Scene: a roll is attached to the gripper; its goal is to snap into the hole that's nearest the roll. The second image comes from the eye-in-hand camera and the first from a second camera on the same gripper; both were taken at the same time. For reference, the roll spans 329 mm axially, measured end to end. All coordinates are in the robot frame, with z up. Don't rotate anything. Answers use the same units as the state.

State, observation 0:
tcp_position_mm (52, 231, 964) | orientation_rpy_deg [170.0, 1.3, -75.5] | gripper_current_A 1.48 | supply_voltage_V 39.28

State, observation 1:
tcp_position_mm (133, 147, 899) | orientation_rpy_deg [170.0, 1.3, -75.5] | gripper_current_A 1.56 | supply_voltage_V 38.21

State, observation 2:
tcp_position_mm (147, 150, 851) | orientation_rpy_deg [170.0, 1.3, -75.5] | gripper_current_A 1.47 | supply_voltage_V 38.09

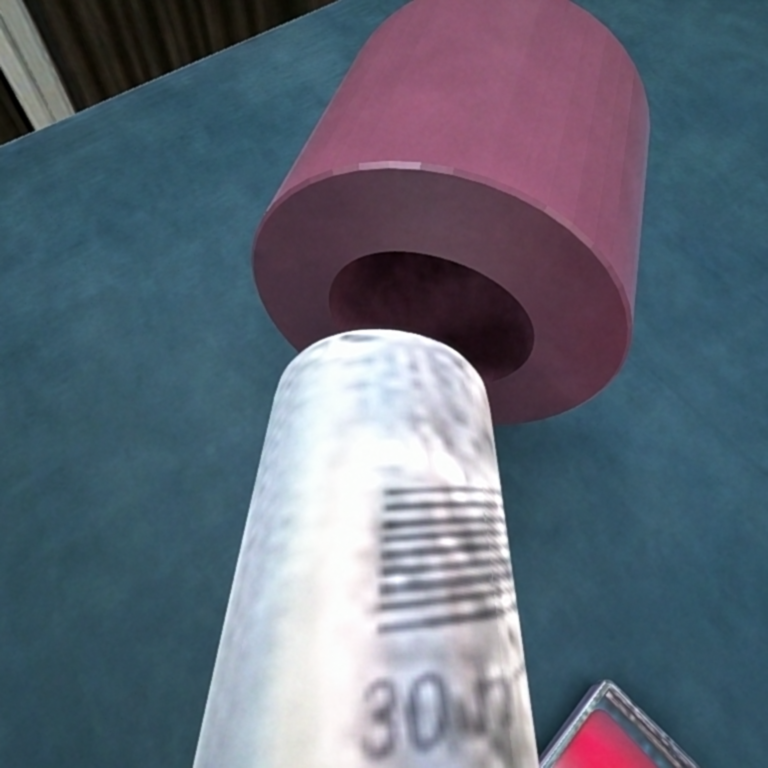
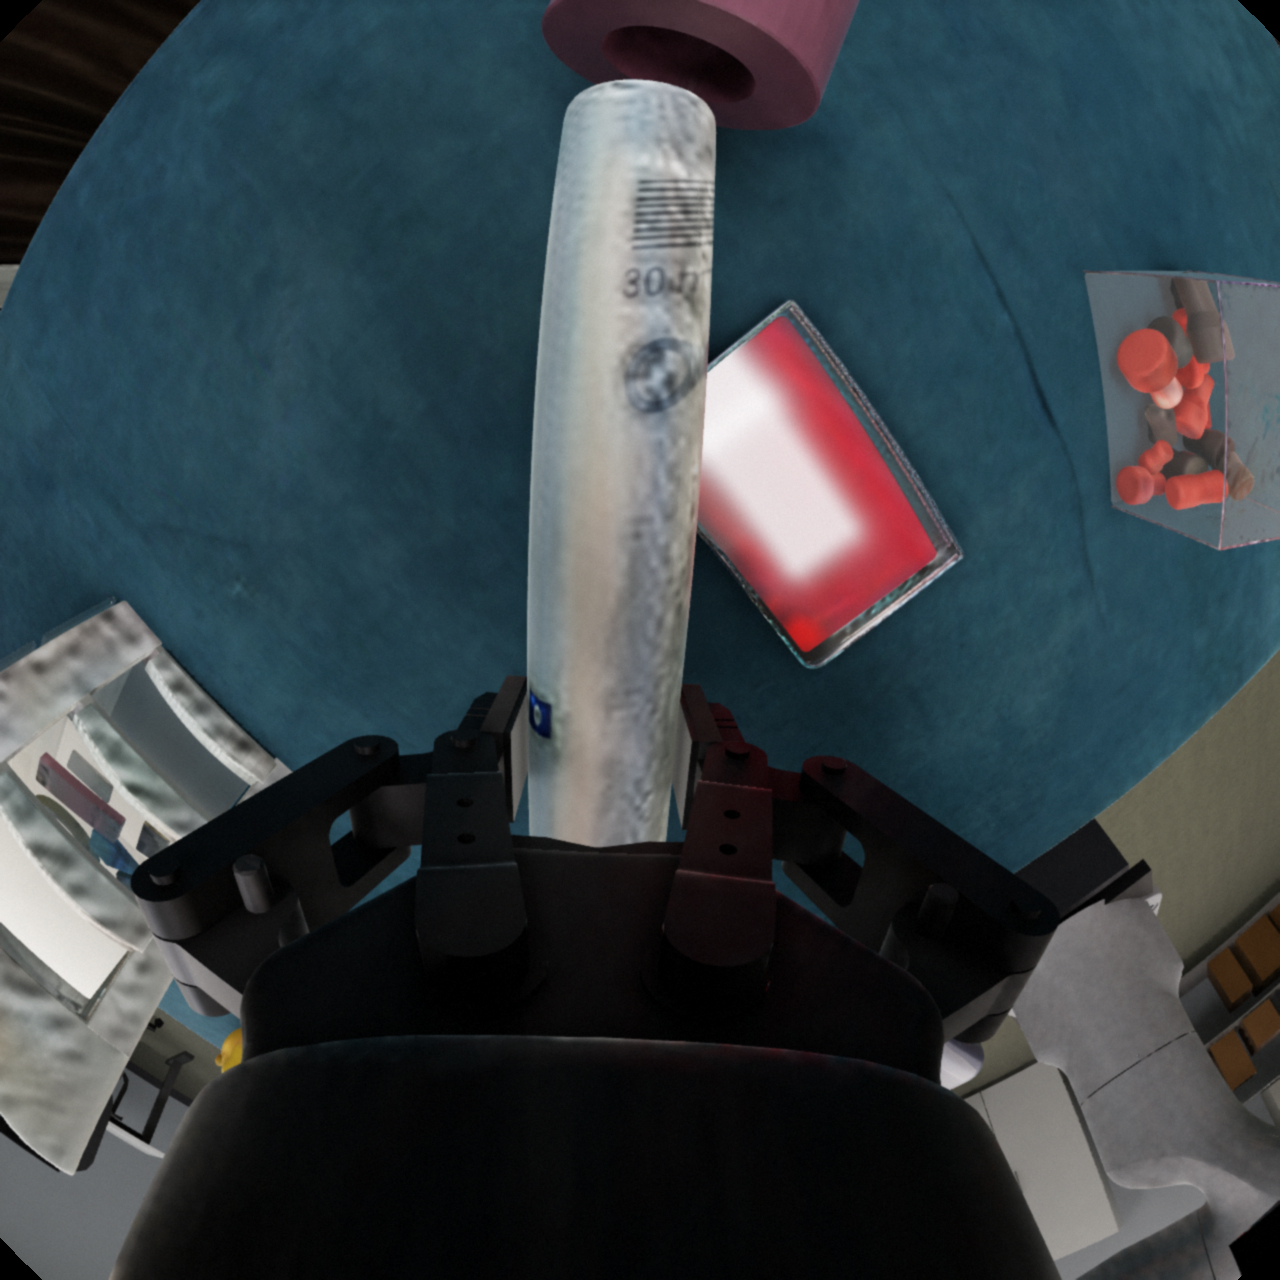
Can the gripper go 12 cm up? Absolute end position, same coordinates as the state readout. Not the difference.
(147, 150, 971)
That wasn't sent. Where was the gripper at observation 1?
(133, 147, 899)
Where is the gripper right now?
(147, 150, 851)
